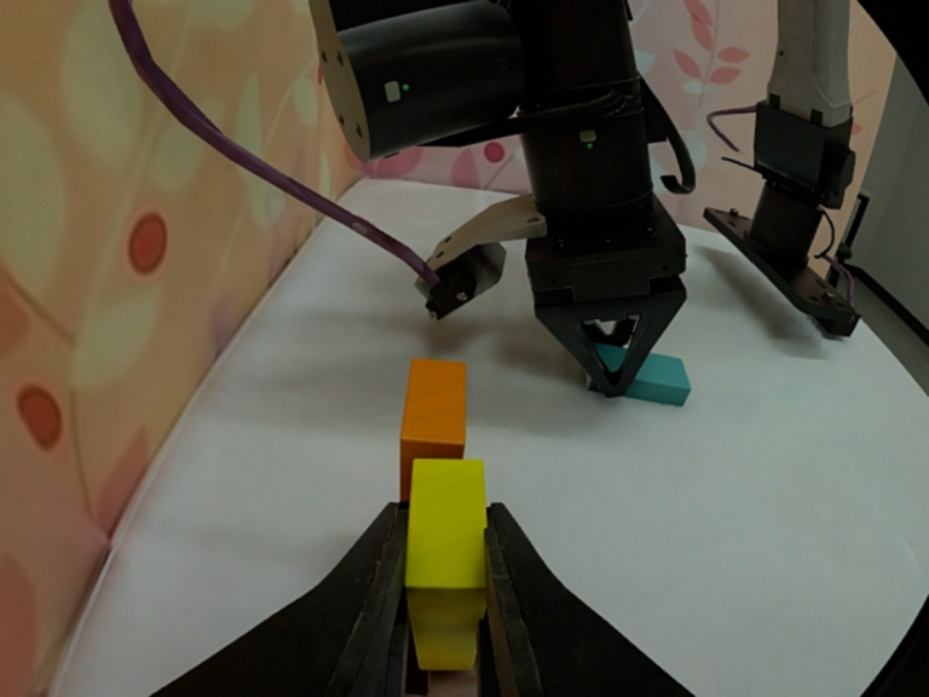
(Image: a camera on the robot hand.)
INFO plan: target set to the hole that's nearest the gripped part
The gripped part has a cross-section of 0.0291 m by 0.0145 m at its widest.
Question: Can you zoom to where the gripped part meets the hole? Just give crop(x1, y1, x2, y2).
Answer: crop(320, 447, 570, 697)
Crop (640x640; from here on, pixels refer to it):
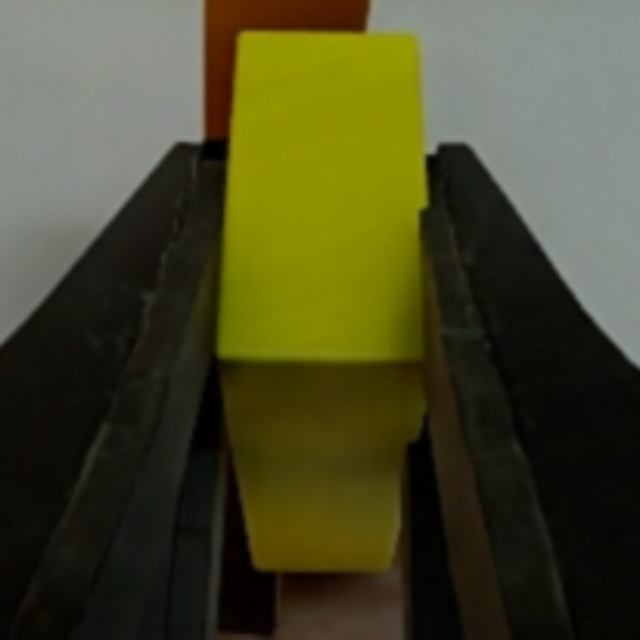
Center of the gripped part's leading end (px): x=322, y=453
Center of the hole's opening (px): x=214, y=507
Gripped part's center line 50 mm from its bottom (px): x=325, y=243
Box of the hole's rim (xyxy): [131, 383, 290, 636]
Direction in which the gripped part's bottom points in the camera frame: [-0.04, 0.81, 0.59]
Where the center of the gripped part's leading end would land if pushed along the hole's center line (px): x=320, y=462
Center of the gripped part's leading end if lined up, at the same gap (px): x=213, y=499
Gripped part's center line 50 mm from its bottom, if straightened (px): x=366, y=251

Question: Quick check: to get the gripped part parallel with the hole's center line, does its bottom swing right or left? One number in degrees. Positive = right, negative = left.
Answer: -4

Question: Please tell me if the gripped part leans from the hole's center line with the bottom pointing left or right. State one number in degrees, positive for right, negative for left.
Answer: 4

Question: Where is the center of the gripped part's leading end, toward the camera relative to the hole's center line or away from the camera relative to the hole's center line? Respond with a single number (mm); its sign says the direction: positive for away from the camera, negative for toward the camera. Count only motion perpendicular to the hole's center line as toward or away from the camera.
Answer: 7.1

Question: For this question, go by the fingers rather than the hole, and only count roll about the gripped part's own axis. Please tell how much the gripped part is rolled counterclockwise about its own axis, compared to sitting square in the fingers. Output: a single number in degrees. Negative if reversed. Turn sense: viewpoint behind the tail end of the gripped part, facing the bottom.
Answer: 1

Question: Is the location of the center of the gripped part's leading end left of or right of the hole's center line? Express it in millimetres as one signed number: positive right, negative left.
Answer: 11.3

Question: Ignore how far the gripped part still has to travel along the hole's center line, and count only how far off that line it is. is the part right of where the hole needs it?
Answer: yes

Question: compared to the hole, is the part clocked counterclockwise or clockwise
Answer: counterclockwise

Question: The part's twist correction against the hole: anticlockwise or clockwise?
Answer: The twist correction is clockwise.
